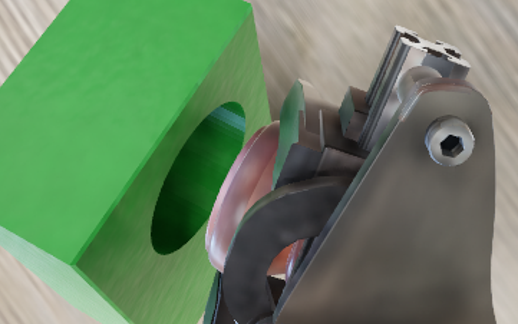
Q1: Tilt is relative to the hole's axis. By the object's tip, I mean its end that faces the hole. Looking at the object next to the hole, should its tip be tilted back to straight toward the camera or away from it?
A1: Its tip should be tilted back away from the camera.

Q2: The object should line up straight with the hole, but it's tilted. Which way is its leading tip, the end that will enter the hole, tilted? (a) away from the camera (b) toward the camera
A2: b

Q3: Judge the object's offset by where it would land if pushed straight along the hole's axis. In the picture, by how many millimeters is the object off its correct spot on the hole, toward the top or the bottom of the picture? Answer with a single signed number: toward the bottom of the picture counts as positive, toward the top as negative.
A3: -2 mm

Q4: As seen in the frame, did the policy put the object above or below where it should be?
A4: Above

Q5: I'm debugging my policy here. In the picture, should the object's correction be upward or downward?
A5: Downward

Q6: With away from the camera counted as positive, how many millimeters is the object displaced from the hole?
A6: -5 mm

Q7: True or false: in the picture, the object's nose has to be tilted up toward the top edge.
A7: True

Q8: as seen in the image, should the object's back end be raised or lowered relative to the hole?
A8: it should be lowered.

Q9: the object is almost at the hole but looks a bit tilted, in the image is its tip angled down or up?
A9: its tip is angled down.
